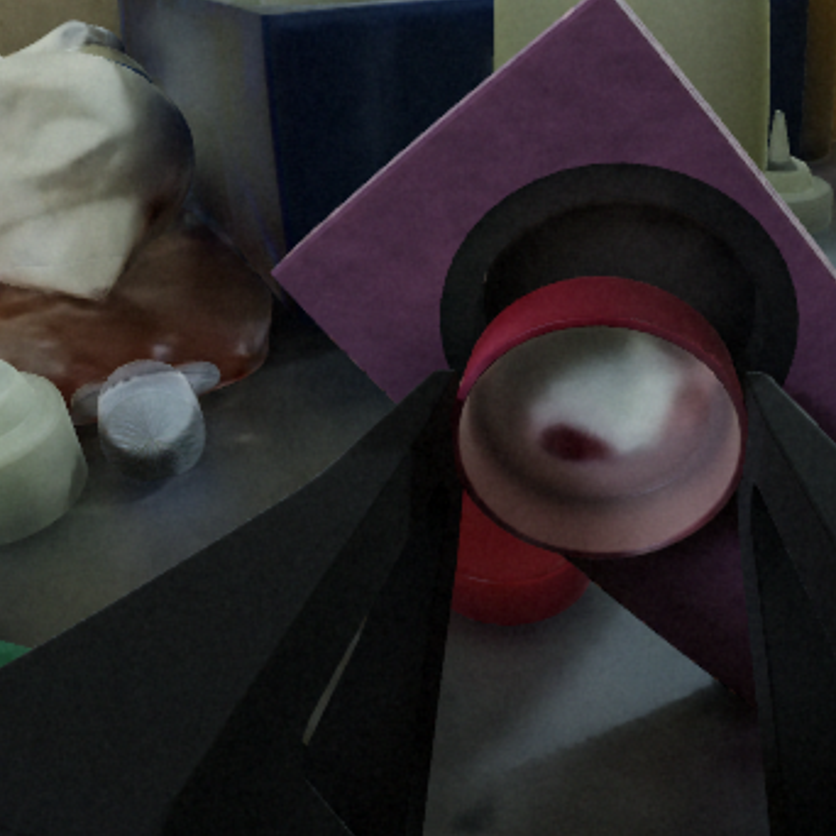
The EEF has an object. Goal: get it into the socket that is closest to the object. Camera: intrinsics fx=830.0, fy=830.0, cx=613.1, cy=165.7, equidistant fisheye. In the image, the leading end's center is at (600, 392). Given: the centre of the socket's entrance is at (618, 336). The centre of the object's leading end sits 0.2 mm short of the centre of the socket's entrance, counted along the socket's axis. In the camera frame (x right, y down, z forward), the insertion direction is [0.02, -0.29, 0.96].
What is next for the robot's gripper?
Shift the object 2 mm to the right and 9 mm toward the viewer. Then slide it straight in.
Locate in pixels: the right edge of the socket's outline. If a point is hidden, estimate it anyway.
(763, 342)
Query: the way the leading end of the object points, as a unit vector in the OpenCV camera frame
[0.00, -0.28, 0.96]
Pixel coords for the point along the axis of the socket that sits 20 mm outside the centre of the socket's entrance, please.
(615, 419)
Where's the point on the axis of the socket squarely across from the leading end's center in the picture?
(618, 337)
